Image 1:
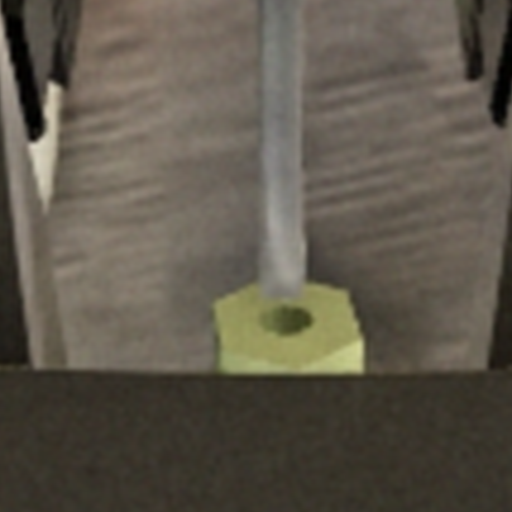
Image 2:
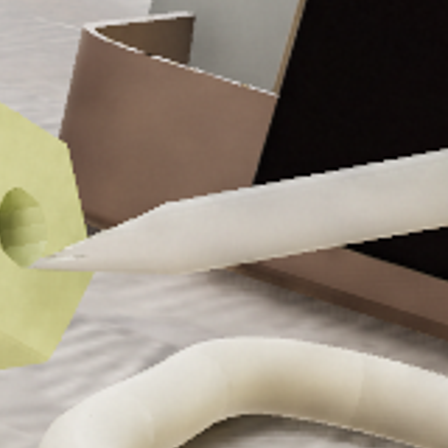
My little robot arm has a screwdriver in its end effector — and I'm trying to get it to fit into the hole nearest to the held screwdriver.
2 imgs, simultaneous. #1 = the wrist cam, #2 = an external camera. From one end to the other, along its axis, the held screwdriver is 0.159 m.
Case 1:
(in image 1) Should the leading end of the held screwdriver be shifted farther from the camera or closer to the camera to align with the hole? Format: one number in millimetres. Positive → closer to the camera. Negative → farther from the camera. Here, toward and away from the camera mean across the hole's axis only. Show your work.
Image 1: leading end at [282, 298], hole at [286, 320]
Image 2: leading end at [45, 263], hole at [21, 227]
Let g be the gap along the axis, d the offset away from image 1's camera, and s the offset to the right in image 1
s ≈ -0.5 mm
In image 1 it looks 3.1 mm out along the axis: 0.78 g + 0.62 d = 3.1
In image 2 it looks 3.2 mm across the axis (down is positive): 1.0 d - 0.08 s = 3.2
Solving: g = 1.5 mm, d = 3.2 mm
Answer: 3.2
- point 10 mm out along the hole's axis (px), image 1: [285, 261]
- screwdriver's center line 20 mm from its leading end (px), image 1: [280, 176]
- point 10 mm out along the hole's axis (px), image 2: [126, 208]
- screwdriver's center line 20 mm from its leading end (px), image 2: [258, 222]
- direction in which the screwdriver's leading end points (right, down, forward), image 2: [-0.88, 0.20, 0.43]
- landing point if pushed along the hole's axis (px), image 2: [30, 266]
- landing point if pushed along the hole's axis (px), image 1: [282, 306]

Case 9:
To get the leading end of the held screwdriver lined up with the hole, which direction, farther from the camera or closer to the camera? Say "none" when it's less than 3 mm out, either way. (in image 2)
none

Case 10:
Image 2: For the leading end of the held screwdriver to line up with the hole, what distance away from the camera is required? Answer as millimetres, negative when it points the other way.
-0.3
